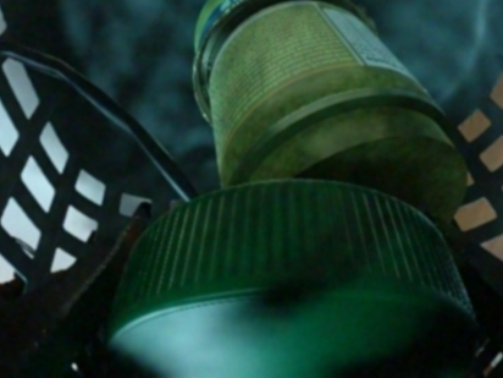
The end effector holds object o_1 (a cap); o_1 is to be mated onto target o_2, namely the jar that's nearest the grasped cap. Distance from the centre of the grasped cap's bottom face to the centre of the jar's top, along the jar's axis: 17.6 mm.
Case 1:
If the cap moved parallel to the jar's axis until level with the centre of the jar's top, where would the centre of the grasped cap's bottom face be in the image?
(273, 238)

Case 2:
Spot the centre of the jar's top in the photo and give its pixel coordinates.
(364, 229)

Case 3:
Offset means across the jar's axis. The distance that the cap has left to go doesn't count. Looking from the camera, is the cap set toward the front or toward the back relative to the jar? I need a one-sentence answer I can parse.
It is set toward the front.

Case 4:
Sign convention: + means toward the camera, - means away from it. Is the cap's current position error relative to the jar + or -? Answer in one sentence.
The error is +.

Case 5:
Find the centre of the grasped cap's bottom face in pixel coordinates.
(289, 305)

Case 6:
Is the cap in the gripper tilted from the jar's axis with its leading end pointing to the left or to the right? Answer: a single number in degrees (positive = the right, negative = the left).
7

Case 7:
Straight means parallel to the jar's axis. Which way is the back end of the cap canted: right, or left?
It's canted left.

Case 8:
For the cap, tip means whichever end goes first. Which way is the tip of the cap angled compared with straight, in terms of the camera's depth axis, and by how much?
Away from the camera, 12°

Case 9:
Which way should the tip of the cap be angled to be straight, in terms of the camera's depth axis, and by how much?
Toward the camera, 12°

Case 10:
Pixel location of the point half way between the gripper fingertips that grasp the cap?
(285, 243)
